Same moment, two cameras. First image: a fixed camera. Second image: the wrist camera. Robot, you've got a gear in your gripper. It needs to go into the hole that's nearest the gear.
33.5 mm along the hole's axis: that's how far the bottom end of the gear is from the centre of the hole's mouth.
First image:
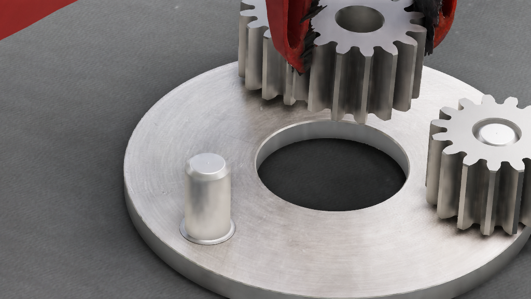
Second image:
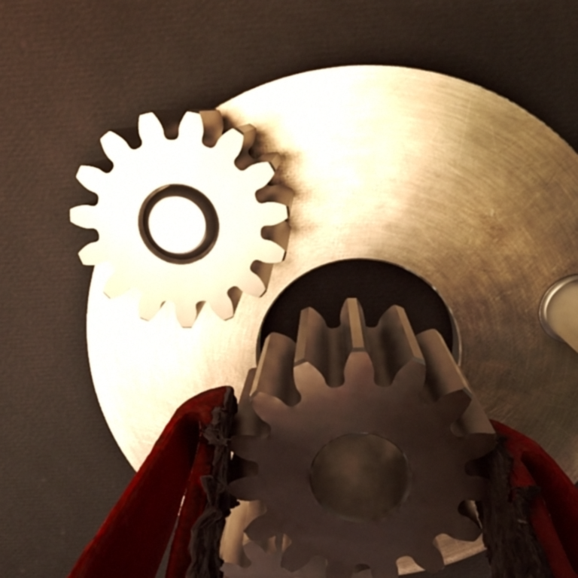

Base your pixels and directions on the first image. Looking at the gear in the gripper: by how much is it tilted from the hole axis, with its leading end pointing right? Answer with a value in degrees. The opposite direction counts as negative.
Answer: -2

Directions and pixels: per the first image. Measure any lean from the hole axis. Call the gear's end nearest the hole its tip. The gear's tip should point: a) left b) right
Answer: b

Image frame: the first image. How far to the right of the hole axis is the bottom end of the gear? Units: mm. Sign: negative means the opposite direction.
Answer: +5.6

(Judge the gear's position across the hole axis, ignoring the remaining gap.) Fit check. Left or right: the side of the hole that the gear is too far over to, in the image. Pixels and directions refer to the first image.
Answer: Right

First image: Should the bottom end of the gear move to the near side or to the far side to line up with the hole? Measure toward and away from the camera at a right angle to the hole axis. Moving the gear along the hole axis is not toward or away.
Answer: Far side

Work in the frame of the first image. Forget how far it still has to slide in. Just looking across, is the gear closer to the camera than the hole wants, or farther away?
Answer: closer

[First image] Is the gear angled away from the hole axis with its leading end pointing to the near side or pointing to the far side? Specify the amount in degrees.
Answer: 0°
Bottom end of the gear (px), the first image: (353, 85)
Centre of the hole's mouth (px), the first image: (332, 163)
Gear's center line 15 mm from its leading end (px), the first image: (357, 46)
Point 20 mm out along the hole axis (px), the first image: (334, 114)
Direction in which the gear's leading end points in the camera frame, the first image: [-0.05, 0.80, 0.59]
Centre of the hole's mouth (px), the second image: (357, 357)
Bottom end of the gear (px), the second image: (353, 401)
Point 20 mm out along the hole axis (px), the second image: (364, 394)
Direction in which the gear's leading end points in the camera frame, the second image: [0.06, -0.28, 0.96]
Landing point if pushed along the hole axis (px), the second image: (344, 337)
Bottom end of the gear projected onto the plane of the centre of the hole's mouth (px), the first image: (349, 170)
